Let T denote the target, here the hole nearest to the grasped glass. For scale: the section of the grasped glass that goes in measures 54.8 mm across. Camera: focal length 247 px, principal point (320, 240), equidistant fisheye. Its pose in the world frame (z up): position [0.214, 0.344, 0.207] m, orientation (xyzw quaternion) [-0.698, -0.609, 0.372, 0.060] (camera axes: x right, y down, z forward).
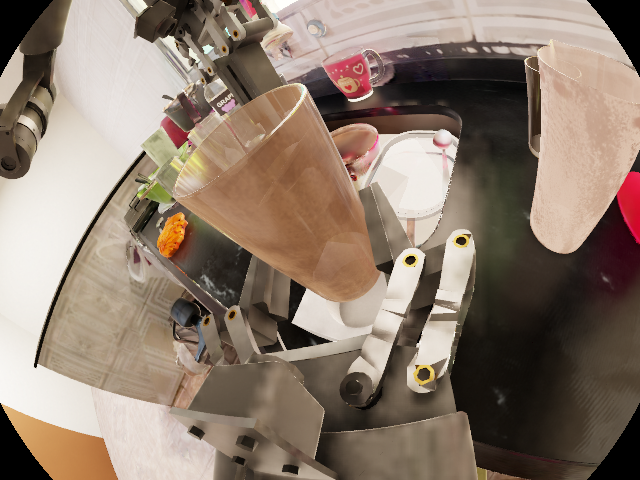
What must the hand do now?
Move the grasped glass 6.2 mm down in the image. Then guide it straight in.
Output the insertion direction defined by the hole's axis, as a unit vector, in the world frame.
[0.00, 0.00, -1.00]
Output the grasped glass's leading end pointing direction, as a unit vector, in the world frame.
[-0.01, 0.01, -1.00]
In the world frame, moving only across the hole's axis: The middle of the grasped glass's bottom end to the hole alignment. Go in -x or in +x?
+x
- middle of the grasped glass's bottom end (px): (346, 267)
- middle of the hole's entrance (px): (359, 291)
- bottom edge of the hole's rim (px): (362, 327)
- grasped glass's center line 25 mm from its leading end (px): (330, 248)
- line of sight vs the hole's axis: 29°
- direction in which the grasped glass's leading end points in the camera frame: [0.46, 0.53, 0.72]
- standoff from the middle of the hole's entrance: 27.7 mm
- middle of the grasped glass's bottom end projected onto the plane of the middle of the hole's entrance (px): (359, 283)
